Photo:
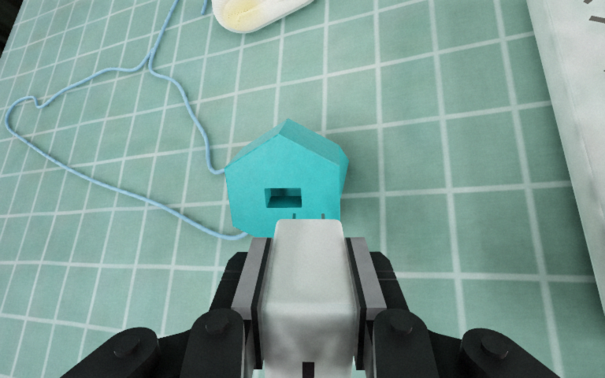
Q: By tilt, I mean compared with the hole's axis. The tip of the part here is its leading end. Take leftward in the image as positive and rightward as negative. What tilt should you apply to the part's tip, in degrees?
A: -3.9°
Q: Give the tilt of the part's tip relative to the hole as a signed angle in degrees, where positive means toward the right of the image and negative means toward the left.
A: -3.9°
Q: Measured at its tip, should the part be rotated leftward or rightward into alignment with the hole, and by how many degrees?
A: Rightward, 3.9°
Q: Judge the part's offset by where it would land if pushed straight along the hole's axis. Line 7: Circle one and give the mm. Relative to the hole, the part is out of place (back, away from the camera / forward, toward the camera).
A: Forward, toward the camera, 4.2 mm
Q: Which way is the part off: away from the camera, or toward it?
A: toward
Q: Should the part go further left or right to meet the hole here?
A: left
